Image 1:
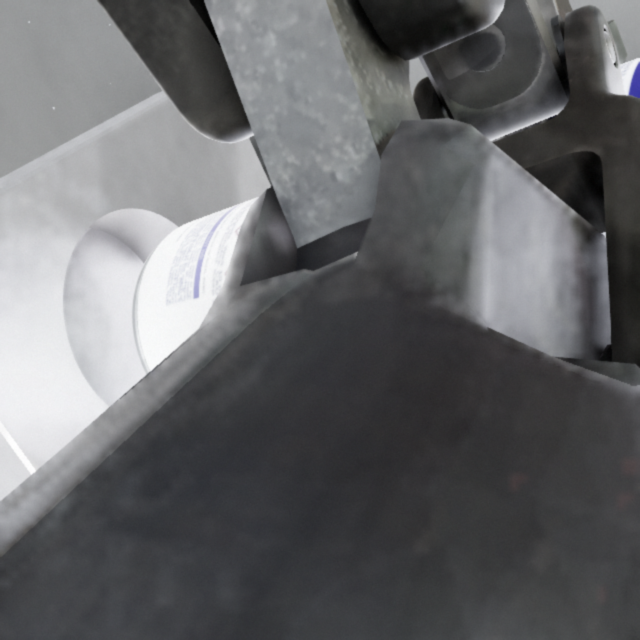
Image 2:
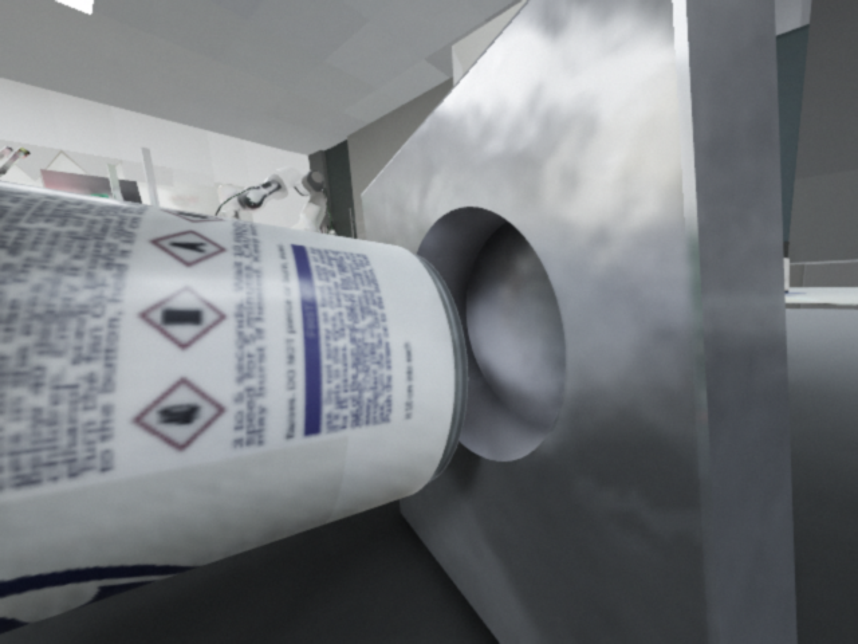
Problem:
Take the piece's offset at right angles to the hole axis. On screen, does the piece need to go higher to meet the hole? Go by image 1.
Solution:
Yes

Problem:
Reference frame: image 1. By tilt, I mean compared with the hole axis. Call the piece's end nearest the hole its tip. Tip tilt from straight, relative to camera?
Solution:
9.6° away from the camera.

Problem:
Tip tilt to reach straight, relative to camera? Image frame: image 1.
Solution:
9.6° toward the camera.

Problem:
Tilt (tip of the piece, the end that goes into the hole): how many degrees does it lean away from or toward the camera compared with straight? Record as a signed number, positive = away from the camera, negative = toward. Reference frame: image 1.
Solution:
9.6°

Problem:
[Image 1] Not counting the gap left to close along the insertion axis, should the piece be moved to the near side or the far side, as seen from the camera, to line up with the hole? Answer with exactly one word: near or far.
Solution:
near

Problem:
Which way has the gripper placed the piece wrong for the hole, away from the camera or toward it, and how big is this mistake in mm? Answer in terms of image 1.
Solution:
Away from the camera, 9 mm.
